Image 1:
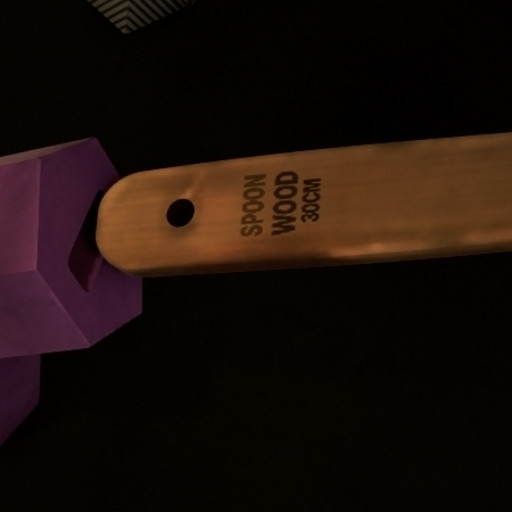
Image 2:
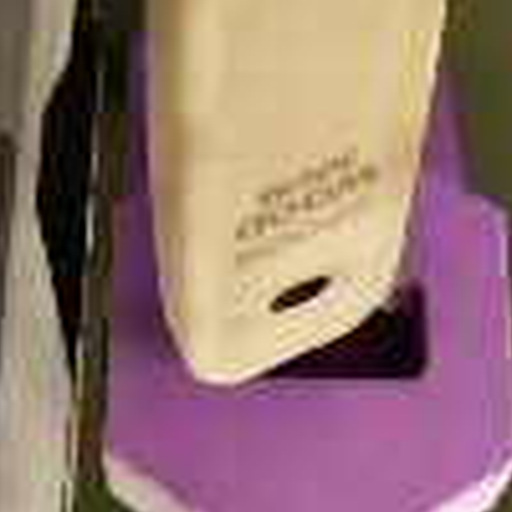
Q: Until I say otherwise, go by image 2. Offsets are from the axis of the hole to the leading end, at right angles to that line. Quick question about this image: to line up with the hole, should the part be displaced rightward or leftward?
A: It should be displaced rightward.
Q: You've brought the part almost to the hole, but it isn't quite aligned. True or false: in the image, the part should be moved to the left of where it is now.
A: False
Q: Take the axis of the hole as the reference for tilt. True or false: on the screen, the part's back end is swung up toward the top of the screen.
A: True
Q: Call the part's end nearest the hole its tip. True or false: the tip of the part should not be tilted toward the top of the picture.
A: False
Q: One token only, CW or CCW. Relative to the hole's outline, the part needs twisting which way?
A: CW
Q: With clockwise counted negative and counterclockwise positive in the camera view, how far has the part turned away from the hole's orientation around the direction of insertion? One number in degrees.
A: +25°
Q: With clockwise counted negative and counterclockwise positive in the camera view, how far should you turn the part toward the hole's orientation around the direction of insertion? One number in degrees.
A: -25°
